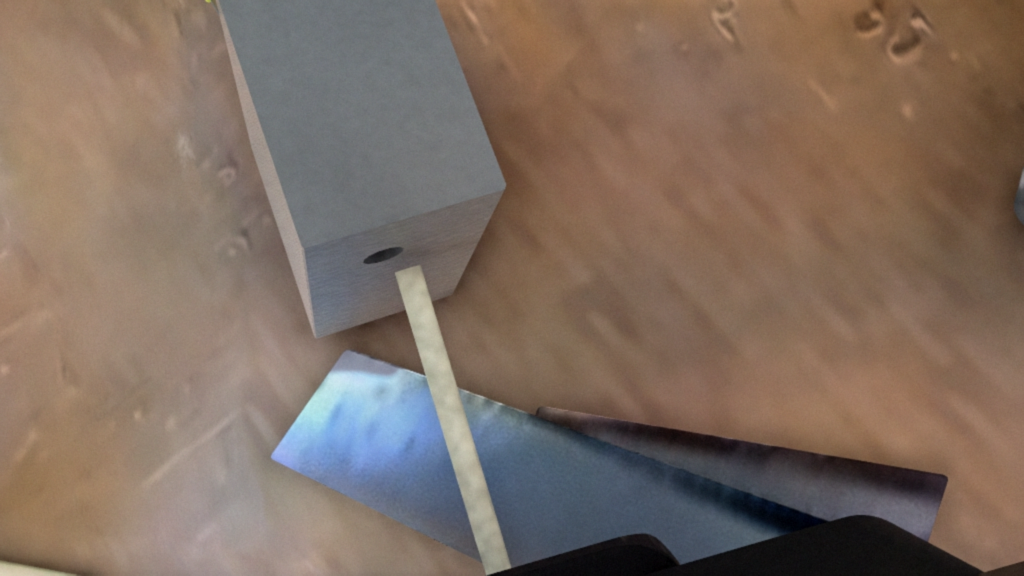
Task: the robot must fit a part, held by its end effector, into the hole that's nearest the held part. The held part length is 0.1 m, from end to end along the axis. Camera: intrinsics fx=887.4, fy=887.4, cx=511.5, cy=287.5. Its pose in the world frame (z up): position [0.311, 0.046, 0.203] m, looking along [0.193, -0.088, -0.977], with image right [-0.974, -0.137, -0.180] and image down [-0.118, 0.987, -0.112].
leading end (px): (407, 269)
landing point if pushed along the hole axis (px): (403, 256)
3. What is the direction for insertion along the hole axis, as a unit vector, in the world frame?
[0.48, -0.88, 0.00]
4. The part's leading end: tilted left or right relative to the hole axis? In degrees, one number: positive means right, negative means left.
3
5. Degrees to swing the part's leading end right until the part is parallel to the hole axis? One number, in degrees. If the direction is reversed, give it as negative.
-3
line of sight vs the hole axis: 75°
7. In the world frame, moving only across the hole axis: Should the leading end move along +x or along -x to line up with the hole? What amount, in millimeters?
+x, 2 mm
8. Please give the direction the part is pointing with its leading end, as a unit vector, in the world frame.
[0.40, -0.90, 0.16]
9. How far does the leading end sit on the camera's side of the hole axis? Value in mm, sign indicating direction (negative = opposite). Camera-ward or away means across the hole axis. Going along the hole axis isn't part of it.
-5
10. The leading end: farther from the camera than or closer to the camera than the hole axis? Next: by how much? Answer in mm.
farther, 5 mm
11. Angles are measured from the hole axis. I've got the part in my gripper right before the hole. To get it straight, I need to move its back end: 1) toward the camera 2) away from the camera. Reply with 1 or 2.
1
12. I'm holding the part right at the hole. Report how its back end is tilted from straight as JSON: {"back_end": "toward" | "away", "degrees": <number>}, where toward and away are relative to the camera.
{"back_end": "away", "degrees": 10}
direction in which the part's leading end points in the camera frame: [-0.29, -0.96, 0.00]
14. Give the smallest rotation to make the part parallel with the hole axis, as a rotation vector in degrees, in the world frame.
[8, 4, 5]
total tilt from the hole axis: 10°
